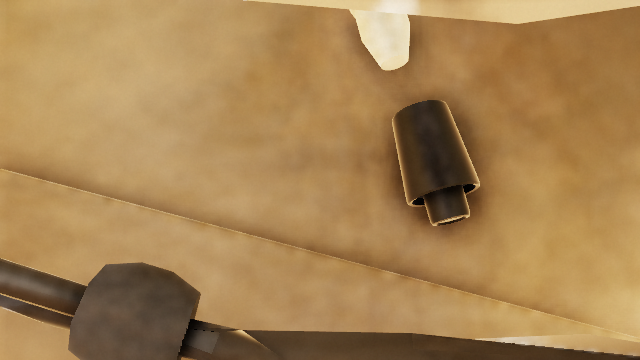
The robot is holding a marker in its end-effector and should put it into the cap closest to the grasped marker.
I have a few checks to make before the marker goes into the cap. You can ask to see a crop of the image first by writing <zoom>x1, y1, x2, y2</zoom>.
<zoom>310, 10, 470, 170</zoom>
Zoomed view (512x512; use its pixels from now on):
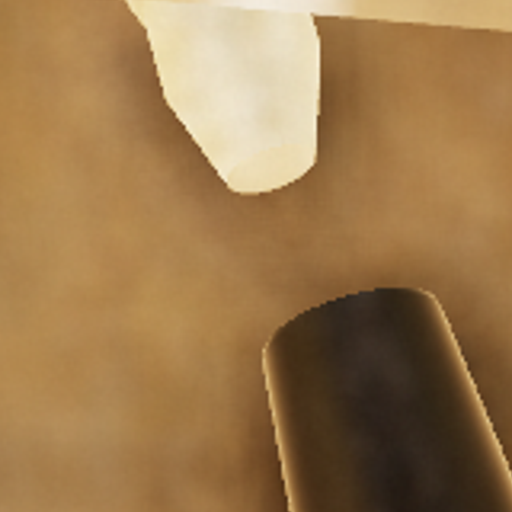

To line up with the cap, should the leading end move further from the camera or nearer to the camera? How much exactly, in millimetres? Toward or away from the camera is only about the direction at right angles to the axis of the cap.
1.5 mm nearer

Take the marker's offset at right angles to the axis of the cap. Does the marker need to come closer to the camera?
Yes.
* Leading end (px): (270, 169)
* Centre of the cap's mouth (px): (350, 331)
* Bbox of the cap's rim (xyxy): [265, 291, 435, 368]
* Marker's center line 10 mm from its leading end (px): (242, 72)
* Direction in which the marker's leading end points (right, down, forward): [0.22, 0.94, -0.27]
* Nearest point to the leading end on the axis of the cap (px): (297, 152)
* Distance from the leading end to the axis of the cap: 3.0 mm
